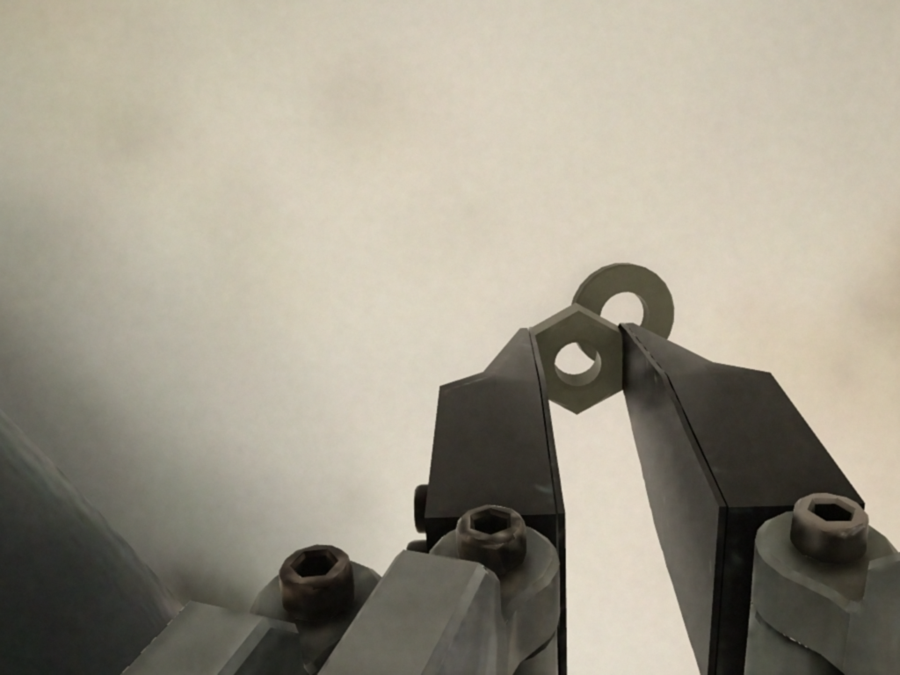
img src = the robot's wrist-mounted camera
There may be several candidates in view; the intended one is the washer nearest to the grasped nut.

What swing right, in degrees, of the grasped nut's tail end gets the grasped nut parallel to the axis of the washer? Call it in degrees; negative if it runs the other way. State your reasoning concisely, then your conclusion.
Leading end at (574, 352)
10 mm back along its center line: (580, 372)
If it were straight, that would be at (594, 368)
The difference has a component of 13.6 px left
At about 6.75 px/mm, that's 13.6 / 6.75 = 2.0 mm
Its tail end leans asin(2.0 / 10) = 12° that way, so its leading end points right
Final answer: 12

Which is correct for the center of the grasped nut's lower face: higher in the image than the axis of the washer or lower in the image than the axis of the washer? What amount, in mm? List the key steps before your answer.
Leading end at (574, 352), washer at (624, 317)
Gap along the axis ≈ 7.6 mm
Pushed straight on, it lands at (560, 341)
Its miss has a component of 22.3 px toward the bottom of the picture
Scale that way ≈ 6.02 px/mm
Offset = 22.3 / 6.02 = 3.7 mm
Final answer: 3.7 mm lower

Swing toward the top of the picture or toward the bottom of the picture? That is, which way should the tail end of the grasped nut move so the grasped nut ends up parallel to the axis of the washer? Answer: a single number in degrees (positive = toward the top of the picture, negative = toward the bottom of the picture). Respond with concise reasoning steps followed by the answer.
Leading end at (574, 352)
10 mm back along its center line: (580, 372)
If it were straight, that would be at (594, 368)
The difference has a component of 4.7 px toward the bottom of the picture
At about 6.8 px/mm, that's 4.7 / 6.8 = 0.7 mm
Its tail end leans asin(0.7 / 10) = 4° that way, so its leading end points toward the top of the picture
Final answer: 4

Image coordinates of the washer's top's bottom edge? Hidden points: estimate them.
(622, 369)

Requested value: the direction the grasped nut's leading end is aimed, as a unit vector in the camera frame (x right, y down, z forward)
[0.04, -0.28, 0.96]

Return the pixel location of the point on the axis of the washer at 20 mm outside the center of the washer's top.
(675, 343)

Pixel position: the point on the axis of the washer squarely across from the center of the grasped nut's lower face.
(642, 326)

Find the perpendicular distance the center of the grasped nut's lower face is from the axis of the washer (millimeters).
11.4
